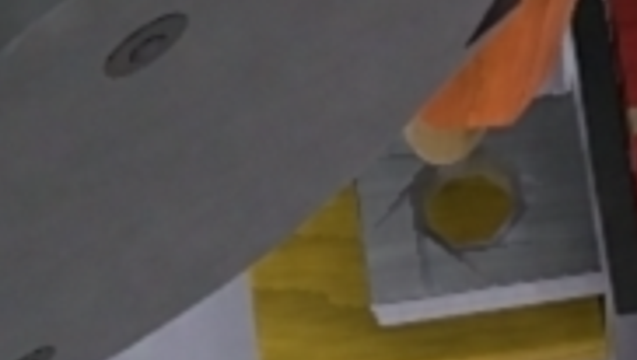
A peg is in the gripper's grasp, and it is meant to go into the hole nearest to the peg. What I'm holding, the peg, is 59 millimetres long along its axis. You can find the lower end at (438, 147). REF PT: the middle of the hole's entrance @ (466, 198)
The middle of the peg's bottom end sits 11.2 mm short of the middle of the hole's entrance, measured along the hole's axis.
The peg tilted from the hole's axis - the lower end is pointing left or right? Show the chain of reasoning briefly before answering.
Lower end at (438, 147)
10 mm back along its center line: (450, 86)
If it were straight, that would be at (428, 106)
The difference has a component of 26.8 px right
At about 13.62 px/mm, that's 26.8 / 13.62 = 2.0 mm
Its upper end leans asin(2.0 / 10) = 12° that way, so its lower end points left
So: Left
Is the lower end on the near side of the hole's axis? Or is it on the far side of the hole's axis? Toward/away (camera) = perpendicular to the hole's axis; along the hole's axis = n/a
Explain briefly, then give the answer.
Lower end at (438, 147), hole at (466, 198)
Gap along the axis ≈ 11.2 mm
Pushed straight in, it lands at (448, 187)
Its miss has a component of 14.4 px to the far side
Scale that way ≈ 11.68 px/mm
Offset = 14.4 / 11.68 = 1.2 mm
So: Far side
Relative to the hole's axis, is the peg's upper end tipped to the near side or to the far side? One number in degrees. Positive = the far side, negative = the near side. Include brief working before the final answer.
Lower end at (438, 147)
10 mm back along its center line: (450, 86)
If it were straight, that would be at (428, 106)
The difference has a component of 16.0 px to the far side
At about 12.93 px/mm, that's 16.0 / 12.93 = 1.2 mm
Its upper end leans asin(1.2 / 10) = 7° that way, so its lower end points to the near side
So: 7
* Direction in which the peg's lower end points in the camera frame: [-0.16, 0.37, 0.91]
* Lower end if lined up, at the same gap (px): (457, 158)
